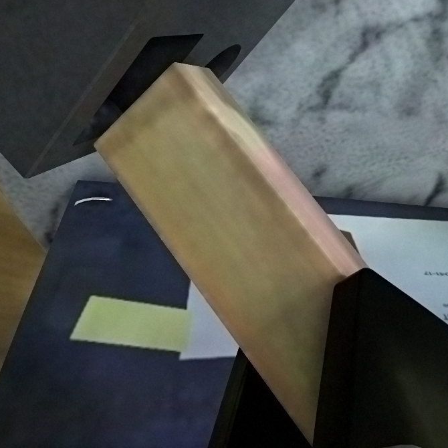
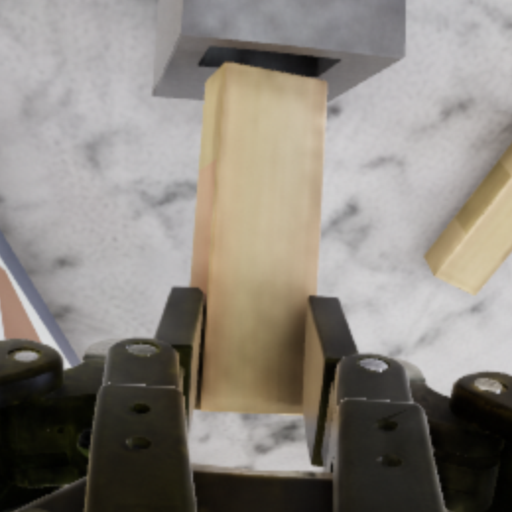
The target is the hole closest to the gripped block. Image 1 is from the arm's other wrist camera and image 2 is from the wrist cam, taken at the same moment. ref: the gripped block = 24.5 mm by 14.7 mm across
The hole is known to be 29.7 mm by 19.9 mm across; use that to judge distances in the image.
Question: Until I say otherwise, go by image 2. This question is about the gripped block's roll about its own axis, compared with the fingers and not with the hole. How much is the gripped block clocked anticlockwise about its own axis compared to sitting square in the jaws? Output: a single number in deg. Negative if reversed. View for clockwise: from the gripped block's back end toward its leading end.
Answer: -18

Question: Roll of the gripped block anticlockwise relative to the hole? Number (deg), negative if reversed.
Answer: -8

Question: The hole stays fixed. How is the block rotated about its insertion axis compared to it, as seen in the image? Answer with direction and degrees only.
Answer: clockwise 8 degrees
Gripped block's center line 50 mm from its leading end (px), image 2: (251, 300)
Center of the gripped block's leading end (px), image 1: (152, 104)
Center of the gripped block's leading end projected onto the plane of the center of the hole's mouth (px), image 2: (266, 61)
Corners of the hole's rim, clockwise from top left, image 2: (209, 45), (342, 59), (317, 77), (196, 66)

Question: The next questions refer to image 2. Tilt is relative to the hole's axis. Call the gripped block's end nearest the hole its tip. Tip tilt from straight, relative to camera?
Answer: 7° away from the camera.

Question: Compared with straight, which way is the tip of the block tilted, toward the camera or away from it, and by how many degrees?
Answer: Away from the camera, 7°
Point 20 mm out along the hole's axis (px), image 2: (263, 148)

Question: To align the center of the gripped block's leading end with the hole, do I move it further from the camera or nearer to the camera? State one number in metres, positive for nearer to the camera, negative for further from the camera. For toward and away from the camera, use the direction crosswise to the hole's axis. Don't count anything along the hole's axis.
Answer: -0.0006
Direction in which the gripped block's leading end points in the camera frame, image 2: [0.07, -0.99, 0.10]
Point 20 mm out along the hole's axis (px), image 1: (206, 157)
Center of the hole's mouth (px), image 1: (140, 88)
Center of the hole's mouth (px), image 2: (267, 62)

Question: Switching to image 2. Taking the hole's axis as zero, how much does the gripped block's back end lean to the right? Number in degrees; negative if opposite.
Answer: -1
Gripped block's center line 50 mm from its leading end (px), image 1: (306, 305)
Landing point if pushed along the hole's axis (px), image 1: (138, 89)
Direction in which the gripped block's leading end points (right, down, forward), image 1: [-0.62, -0.77, 0.15]
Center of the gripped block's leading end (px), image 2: (266, 80)

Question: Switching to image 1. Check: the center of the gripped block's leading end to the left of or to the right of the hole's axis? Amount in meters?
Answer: Left, 0.0005 m

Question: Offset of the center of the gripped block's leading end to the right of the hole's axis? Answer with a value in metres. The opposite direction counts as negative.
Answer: -0.0005
